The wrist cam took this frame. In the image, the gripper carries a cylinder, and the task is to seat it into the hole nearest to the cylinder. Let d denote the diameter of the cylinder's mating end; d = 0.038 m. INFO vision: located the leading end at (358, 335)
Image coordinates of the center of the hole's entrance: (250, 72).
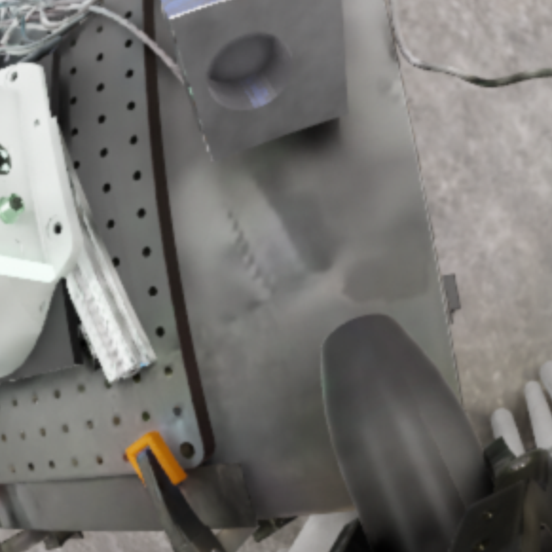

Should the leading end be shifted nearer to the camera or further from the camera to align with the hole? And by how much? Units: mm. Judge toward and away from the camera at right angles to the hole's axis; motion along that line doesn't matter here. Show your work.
Leading end at (358, 335), hole at (250, 72)
Gap along the axis ≈ 145.8 mm
Pushed straight in, it lands at (228, 94)
Its miss has a component of 7.5 px further from the camera
Scale that way ≈ 1.69 px/mm
Offset = 7.5 / 1.69 = 4.4 mm
=> 4.4 mm nearer
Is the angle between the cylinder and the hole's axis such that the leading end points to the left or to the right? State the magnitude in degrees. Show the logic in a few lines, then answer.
Leading end at (358, 335)
50 mm back along its center line: (422, 485)
If it were straight, that would be at (437, 478)
The difference has a component of 16.8 px to the left
At about 3.64 px/mm, that's 16.8 / 3.64 = 4.6 mm
Its tail end leans asin(4.6 / 50) = 5° that way, so its leading end points to the right
=> 5° right
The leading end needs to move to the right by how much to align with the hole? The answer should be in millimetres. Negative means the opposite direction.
13.9
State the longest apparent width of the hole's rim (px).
90
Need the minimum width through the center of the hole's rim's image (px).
72
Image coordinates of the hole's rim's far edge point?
(267, 103)
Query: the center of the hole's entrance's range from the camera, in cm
25.9 cm
